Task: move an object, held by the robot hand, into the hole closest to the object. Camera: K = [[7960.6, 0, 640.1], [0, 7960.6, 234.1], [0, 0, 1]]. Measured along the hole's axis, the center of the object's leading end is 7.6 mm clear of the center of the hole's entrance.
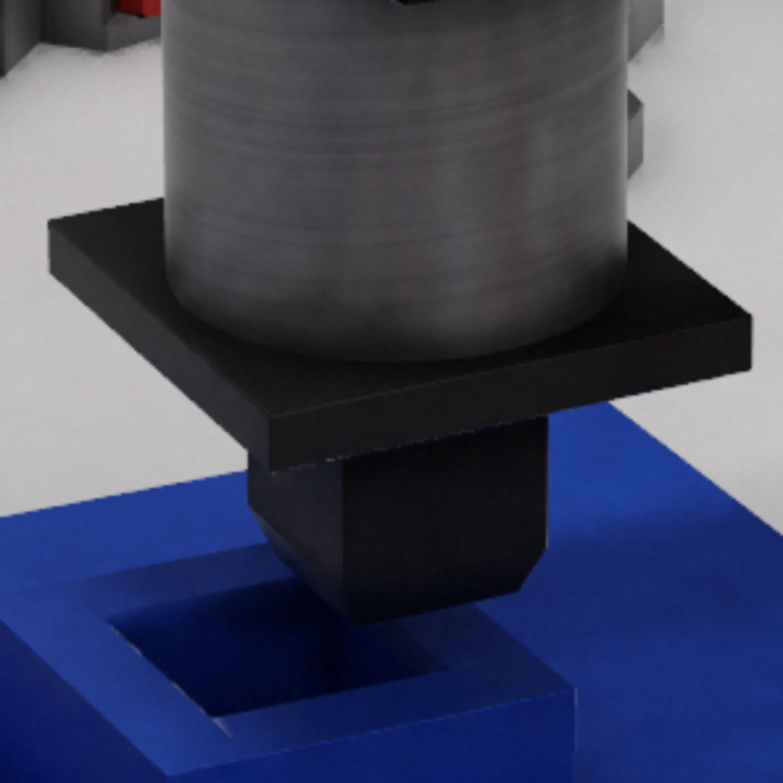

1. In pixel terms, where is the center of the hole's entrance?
[274, 642]
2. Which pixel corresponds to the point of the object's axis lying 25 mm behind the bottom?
[396, 318]
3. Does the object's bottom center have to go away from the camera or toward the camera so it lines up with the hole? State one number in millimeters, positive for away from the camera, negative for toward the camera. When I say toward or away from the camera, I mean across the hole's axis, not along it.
2.4
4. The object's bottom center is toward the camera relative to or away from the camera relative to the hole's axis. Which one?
toward
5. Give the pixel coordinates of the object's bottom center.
[397, 576]
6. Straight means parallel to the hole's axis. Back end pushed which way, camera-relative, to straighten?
Away from the camera.
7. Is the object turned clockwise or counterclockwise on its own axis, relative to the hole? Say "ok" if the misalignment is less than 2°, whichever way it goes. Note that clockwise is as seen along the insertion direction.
ok
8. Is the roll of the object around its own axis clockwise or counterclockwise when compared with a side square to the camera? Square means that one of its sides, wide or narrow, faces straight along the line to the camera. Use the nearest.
counterclockwise
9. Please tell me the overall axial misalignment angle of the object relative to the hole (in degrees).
2
